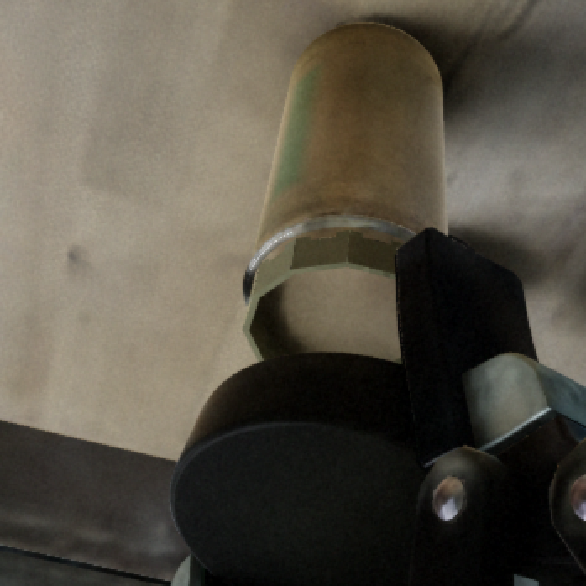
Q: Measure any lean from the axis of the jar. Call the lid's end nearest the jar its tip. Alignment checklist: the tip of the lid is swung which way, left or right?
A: right
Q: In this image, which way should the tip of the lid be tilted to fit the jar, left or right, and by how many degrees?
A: Left, 8 degrees
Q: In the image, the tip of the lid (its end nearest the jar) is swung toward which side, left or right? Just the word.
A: right
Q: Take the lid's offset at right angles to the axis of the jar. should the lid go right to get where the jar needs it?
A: no
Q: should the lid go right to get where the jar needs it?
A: no
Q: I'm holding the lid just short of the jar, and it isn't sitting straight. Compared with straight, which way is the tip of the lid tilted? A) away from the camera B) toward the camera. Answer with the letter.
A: A
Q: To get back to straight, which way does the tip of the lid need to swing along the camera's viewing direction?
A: Toward the camera
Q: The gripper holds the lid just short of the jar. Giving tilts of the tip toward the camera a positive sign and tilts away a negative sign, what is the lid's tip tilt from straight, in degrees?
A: -6°
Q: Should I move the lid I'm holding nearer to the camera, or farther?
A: I should move it farther.
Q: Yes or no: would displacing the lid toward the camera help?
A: No
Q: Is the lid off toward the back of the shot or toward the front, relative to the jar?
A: Toward the front
